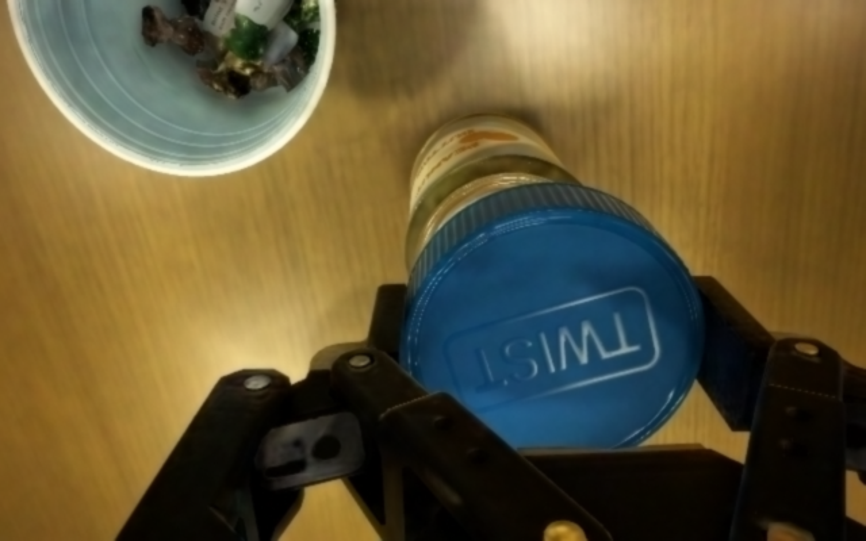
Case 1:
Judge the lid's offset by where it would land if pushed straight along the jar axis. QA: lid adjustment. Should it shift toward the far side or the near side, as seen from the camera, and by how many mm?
Far side, 9.9 mm
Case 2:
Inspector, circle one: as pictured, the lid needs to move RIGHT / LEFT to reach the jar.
Left
